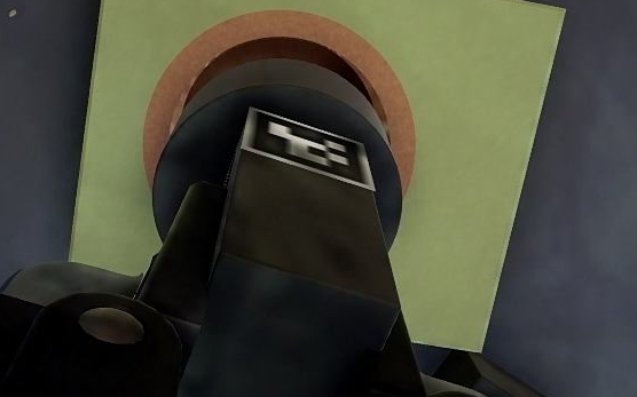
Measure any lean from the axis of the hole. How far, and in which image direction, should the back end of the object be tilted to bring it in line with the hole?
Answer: 2° to the right
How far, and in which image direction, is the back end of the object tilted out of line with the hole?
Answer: 2° to the left
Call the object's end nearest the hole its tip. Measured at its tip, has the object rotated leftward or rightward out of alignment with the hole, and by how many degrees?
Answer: Rightward, 2°
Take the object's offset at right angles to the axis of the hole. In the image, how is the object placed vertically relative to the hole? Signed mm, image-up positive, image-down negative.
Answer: -2.0 mm
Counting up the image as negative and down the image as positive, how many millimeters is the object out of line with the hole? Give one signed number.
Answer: +2.0 mm
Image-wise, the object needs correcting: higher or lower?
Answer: Higher
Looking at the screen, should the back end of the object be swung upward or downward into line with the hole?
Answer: upward
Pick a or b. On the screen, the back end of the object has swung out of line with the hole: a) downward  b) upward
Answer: a
